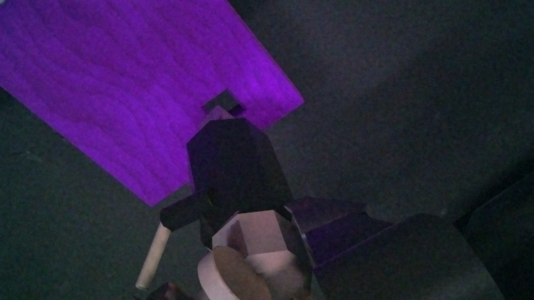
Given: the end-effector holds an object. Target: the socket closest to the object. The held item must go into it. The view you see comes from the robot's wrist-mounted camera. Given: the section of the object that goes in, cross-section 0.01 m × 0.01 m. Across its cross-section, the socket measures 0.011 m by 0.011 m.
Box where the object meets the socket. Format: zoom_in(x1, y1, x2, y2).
zoom_in(140, 50, 300, 210)
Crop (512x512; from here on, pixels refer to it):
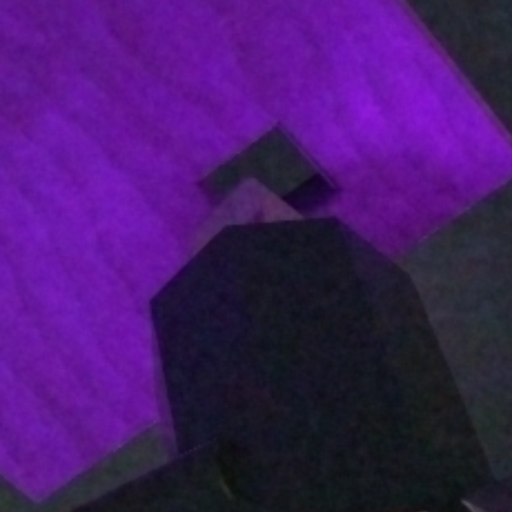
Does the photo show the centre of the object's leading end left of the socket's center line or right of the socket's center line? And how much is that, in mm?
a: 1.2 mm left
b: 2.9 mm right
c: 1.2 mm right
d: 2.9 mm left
d
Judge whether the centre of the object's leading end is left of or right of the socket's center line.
left
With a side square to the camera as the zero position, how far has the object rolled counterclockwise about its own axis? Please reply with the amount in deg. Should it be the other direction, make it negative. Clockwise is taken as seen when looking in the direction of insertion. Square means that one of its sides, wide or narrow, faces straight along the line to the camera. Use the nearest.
+32
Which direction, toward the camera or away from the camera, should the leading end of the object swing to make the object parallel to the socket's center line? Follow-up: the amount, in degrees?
toward, 4°
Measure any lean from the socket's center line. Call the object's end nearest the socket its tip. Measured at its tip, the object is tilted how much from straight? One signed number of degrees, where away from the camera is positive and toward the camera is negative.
+4°
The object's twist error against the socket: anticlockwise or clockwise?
The twist error is anticlockwise.
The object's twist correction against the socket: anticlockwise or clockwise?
The twist correction is clockwise.
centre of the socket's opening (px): [267, 189]
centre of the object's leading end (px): [247, 215]
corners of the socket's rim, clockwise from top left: [194, 185], [278, 125], [338, 192], [256, 250]
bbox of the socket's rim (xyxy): [194, 125, 338, 250]
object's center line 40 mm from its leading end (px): [309, 425]
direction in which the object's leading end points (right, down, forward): [-0.21, -0.53, 0.82]
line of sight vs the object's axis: 31°
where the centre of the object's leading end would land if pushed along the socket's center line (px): [242, 197]
